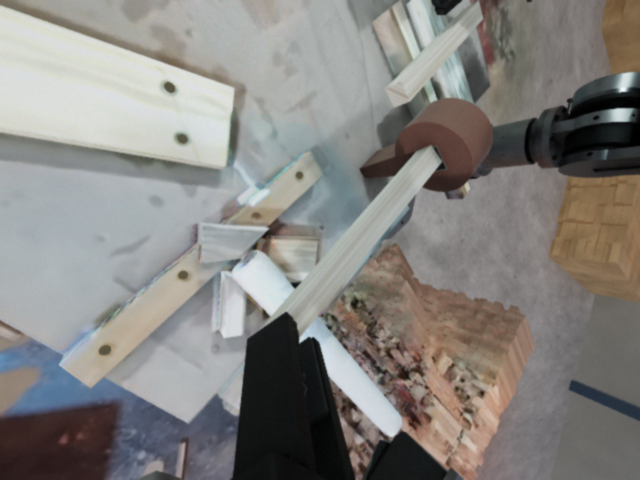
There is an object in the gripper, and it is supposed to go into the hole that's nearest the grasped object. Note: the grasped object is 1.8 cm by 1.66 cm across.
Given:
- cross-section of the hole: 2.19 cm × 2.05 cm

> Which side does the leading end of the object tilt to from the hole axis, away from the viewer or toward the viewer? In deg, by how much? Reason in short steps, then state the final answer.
Leading end at (429, 156)
50 mm back along its center line: (397, 193)
If it were straight, that would be at (397, 193)
The difference has a component of 0.1 px toward the viewer
At about 0.78 px/mm, that's 0.1 / 0.78 = 0.1 mm
Its back end leans asin(0.1 / 50) = 0° that way
=> 0 deg
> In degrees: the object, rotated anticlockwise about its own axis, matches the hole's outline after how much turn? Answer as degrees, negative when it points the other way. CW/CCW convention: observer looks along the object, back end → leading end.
-10
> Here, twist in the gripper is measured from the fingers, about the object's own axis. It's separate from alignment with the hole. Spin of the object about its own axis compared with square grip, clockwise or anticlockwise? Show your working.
Across its leading end, its midline runs from (423, 148) to (434, 164)
Square in the fingers, that would run from (425, 147) to (432, 165)
So it's rolled about 11° anticlockwise
=> Anticlockwise
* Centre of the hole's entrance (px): (430, 160)
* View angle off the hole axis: 45 deg
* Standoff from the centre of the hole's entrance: 0.2 mm
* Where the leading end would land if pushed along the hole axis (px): (429, 156)
